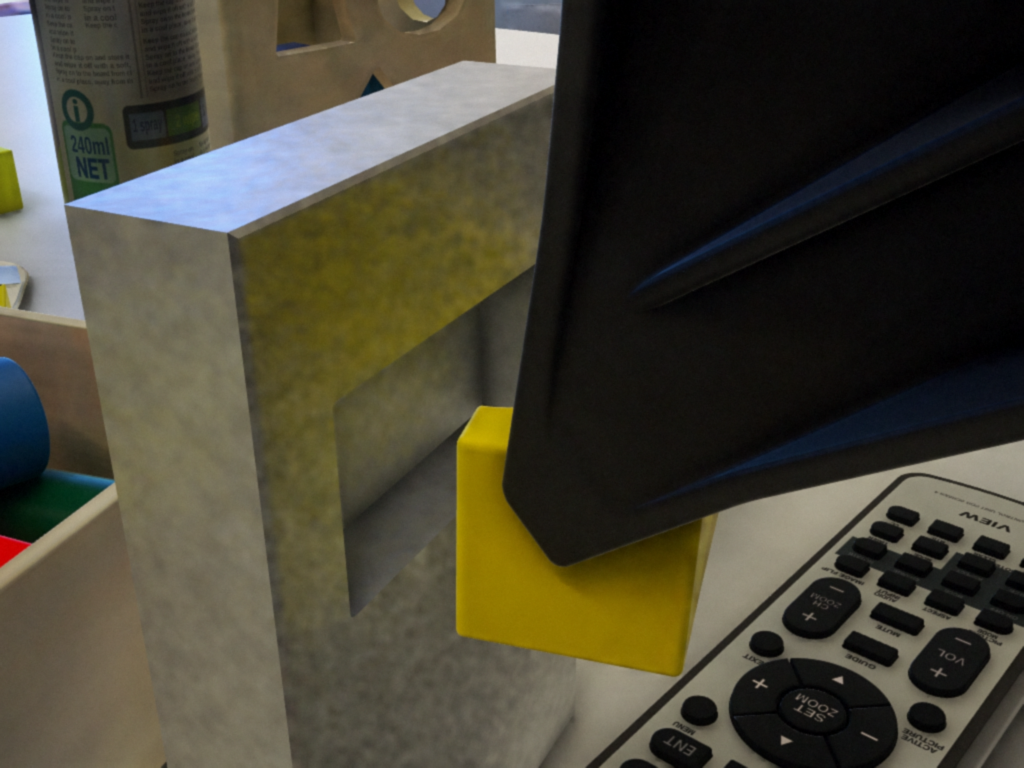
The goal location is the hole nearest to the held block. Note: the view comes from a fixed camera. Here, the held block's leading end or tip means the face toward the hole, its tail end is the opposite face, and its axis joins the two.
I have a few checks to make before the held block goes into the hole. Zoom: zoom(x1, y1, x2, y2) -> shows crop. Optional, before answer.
zoom(130, 130, 760, 760)
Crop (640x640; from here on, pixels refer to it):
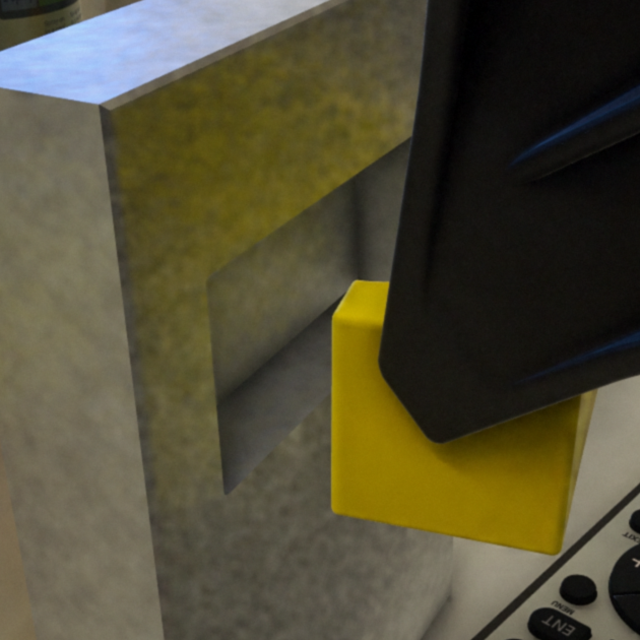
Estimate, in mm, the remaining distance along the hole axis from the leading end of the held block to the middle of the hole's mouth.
8 mm
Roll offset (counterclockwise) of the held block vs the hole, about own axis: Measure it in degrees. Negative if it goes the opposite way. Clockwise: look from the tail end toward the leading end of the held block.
1
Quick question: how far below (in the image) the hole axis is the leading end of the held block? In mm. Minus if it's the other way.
0
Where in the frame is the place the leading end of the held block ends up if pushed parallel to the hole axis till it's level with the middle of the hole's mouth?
[343, 292]
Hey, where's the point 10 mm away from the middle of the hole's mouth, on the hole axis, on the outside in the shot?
[399, 303]
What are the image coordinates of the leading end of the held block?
[393, 303]
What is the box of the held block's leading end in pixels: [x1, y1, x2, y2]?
[327, 132, 447, 515]
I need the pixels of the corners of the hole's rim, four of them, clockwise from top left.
[205, 279], [427, 120], [427, 297], [224, 498]
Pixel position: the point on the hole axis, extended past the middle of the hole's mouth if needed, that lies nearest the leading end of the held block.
[387, 301]
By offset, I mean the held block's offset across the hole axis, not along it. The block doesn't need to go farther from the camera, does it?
No, it doesn't.
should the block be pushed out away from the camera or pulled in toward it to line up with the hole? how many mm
pulled in toward the camera, 2 mm
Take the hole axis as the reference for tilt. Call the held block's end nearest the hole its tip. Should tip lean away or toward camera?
away
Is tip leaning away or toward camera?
toward
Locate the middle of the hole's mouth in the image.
[336, 289]
